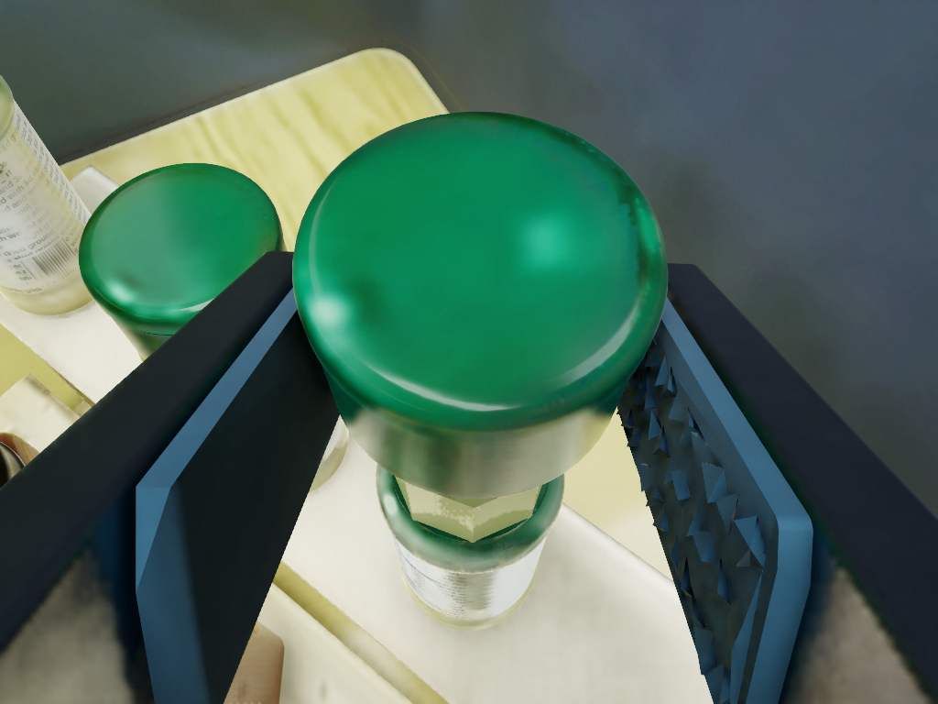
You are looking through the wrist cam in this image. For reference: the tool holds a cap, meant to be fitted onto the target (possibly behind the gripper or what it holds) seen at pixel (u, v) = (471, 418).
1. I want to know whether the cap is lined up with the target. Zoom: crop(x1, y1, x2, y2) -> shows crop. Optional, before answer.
crop(210, 174, 740, 704)
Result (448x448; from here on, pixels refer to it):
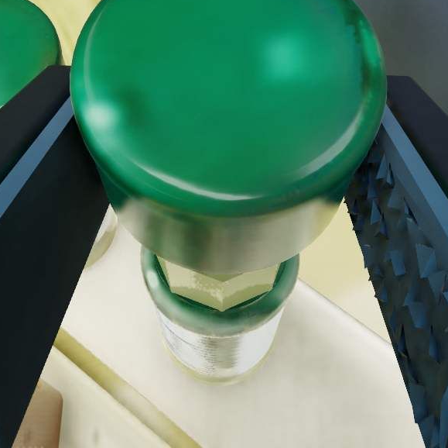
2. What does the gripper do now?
Shift the cap 6.1 mm farther from the camera. Then slide it straight on.
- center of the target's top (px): (220, 206)
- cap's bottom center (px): (225, 155)
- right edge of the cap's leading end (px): (347, 157)
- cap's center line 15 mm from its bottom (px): (227, 99)
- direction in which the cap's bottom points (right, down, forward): [-0.01, 0.45, 0.89]
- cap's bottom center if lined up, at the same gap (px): (221, 117)
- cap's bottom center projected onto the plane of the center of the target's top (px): (223, 237)
